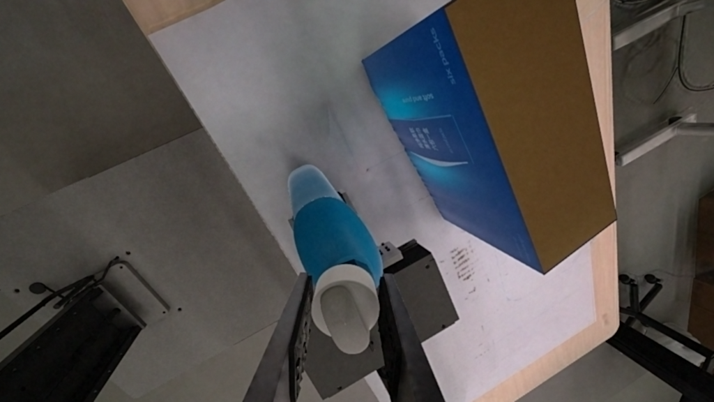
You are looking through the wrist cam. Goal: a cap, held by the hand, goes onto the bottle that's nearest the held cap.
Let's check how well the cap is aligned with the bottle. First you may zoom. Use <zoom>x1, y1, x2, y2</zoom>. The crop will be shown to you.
<zoom>270, 200, 410, 340</zoom>
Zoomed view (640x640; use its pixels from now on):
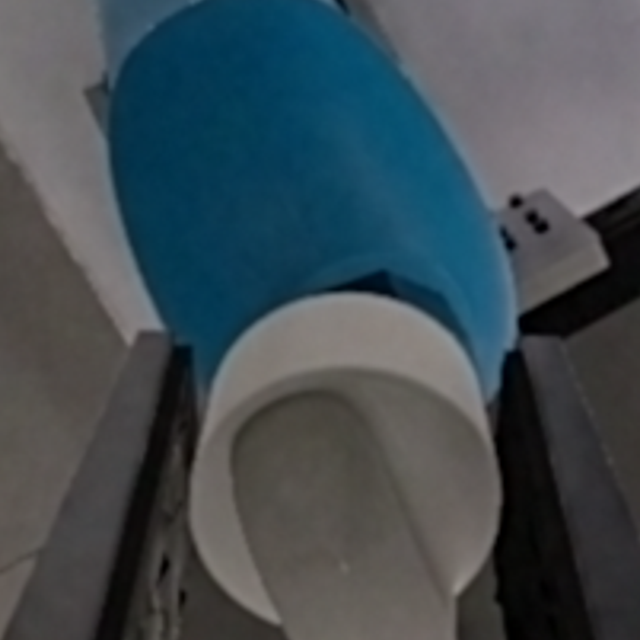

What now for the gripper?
Swing the cap's back end 12° right and 6° to the far side, pivoting on its leading end. Move the cap 5.8 mm right and 13.9 mm to the far side. Then push it straight on.

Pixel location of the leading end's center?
[346, 416]

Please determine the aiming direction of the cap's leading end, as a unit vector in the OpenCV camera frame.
[-0.04, -0.27, 0.96]

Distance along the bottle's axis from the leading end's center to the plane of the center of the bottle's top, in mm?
15.8 mm

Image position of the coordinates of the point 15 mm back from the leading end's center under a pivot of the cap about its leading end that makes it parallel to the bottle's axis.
[379, 502]

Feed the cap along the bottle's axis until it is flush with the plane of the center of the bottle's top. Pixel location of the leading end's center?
[318, 342]
